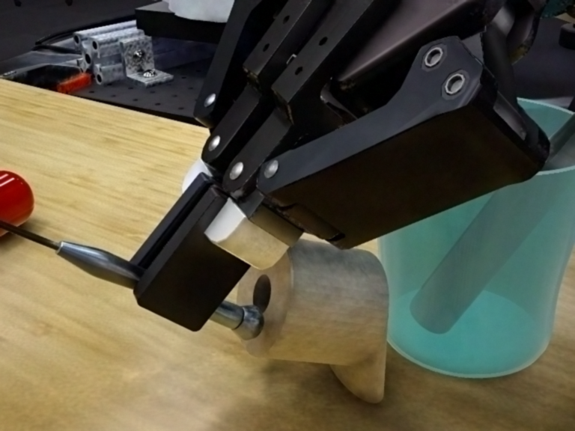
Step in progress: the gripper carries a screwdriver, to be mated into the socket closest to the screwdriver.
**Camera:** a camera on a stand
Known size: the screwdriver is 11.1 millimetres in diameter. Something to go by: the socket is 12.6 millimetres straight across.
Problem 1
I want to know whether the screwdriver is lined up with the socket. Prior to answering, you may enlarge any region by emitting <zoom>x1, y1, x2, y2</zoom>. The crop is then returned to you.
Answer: <zoom>180, 231, 380, 431</zoom>
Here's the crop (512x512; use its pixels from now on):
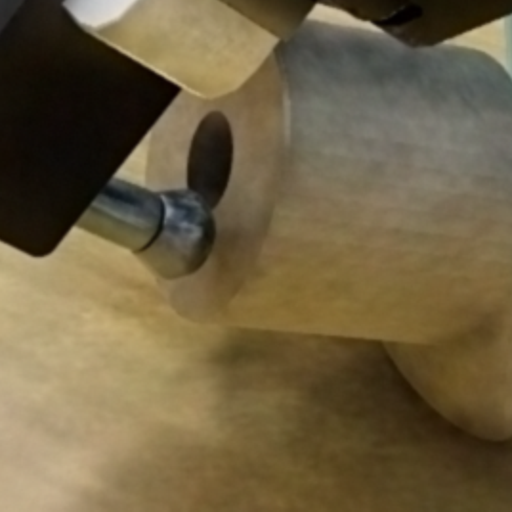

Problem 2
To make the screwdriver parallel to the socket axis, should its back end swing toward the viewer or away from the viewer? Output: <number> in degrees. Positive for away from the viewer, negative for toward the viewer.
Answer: 10

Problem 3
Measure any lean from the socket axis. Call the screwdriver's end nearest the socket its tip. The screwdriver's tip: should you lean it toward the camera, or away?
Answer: toward

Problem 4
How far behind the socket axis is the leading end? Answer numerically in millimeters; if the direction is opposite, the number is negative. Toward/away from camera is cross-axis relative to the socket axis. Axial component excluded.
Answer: -5.3

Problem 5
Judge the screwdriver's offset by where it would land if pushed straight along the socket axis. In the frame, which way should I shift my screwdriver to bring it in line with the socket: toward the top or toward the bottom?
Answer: top

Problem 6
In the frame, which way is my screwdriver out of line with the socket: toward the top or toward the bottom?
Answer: bottom
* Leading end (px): (194, 242)
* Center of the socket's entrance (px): (209, 161)
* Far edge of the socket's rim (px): (187, 159)
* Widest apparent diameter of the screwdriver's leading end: 84 px
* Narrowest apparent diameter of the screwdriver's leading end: 47 px
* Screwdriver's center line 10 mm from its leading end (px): (128, 216)
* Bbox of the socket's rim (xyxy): [186, 110, 232, 213]
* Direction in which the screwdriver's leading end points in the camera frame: [0.74, 0.39, 0.55]
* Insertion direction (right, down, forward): [0.88, 0.17, 0.45]
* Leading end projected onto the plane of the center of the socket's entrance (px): (217, 244)
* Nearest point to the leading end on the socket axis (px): (186, 158)
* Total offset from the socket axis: 11.1 mm
